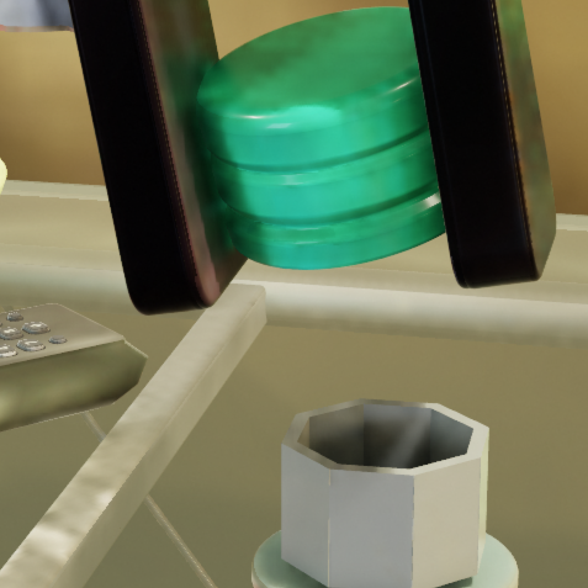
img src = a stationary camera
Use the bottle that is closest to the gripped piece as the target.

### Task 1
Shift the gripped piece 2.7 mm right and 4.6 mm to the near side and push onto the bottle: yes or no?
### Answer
No. Tilt the gripped piece's tail end 14° right and 9° to the far side, pivoting on its bottom. Then make that move, and push it straight on.

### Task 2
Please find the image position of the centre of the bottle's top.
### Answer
(386, 434)

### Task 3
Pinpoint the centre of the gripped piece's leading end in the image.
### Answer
(360, 206)

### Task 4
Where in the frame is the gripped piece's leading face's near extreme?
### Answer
(364, 265)

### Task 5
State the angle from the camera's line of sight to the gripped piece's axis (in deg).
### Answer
66

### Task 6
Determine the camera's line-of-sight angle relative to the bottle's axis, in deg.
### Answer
69

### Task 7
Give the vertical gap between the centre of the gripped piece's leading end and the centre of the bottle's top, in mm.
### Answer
21.2

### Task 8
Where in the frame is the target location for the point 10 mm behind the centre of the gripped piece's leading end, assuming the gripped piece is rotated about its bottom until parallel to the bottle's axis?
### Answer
(362, 103)

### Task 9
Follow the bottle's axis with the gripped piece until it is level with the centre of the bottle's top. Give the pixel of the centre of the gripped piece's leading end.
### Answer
(358, 416)
